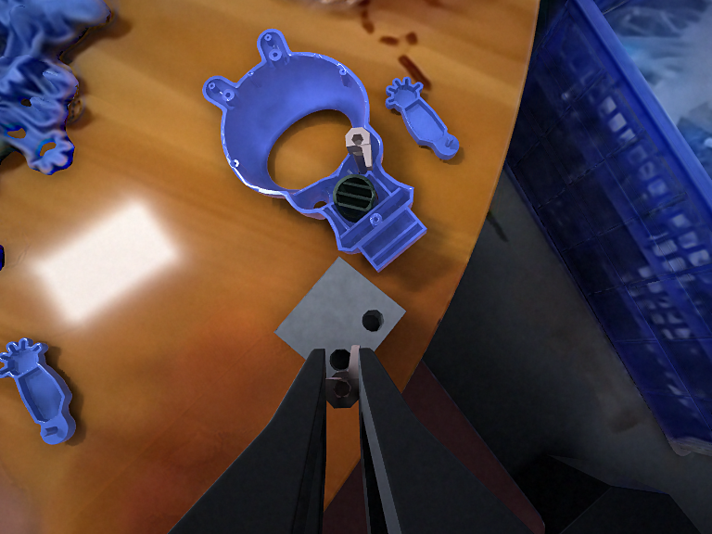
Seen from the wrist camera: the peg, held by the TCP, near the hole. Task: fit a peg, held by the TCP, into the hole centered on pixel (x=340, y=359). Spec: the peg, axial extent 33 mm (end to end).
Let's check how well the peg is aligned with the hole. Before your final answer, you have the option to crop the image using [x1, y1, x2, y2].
[300, 300, 400, 400]
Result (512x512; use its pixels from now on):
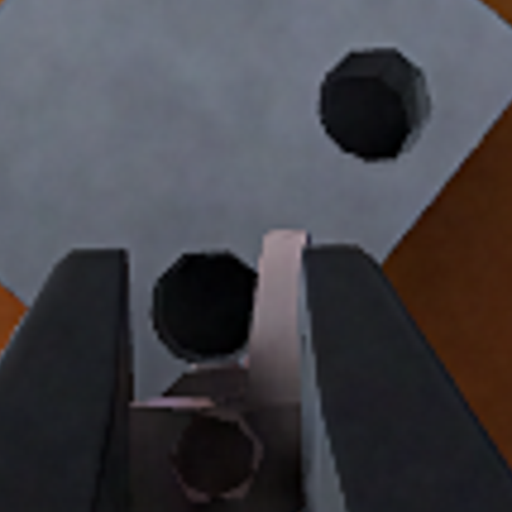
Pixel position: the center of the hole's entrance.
(209, 307)
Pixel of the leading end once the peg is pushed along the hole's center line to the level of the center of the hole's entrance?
(217, 409)
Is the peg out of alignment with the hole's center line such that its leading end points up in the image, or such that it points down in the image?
down
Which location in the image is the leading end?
(216, 413)
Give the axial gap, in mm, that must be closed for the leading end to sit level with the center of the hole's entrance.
Hard to tell when looking along the axis: roughly 0 to 14 mm. A side view would settle it.
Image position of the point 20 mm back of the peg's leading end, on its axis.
(216, 424)
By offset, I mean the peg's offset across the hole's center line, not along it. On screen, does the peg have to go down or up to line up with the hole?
Up
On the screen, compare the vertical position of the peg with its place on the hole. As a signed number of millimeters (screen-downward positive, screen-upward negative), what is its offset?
+6.3 mm
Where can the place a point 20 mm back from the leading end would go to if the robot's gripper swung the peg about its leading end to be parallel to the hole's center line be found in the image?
(213, 435)
